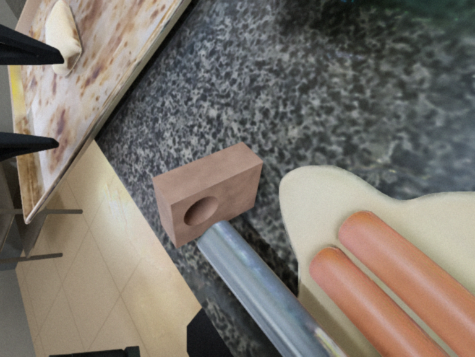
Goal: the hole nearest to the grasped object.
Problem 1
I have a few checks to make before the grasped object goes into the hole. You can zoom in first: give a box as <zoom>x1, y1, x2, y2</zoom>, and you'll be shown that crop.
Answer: <zoom>120, 137, 340, 357</zoom>
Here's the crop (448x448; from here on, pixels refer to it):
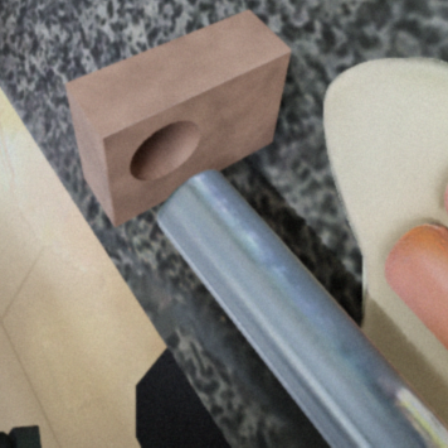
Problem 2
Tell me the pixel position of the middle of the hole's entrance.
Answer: (166, 151)
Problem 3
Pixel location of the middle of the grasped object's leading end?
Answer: (189, 197)
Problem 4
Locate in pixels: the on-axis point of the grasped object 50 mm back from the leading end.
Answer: (307, 338)
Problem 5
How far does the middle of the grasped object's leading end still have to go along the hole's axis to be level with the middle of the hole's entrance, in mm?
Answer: 17.3 mm
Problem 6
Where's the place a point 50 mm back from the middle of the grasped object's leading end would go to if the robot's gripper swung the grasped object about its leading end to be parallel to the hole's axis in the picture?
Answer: (296, 345)
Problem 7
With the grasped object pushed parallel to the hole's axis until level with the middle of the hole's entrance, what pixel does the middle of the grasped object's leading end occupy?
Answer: (159, 156)
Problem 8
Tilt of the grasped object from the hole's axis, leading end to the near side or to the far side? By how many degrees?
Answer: Near side, 4°
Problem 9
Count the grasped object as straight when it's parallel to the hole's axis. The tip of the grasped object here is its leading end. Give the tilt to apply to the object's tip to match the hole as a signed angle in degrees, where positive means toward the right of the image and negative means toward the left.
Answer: +3°
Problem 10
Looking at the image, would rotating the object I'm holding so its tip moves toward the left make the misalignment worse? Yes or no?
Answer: Yes
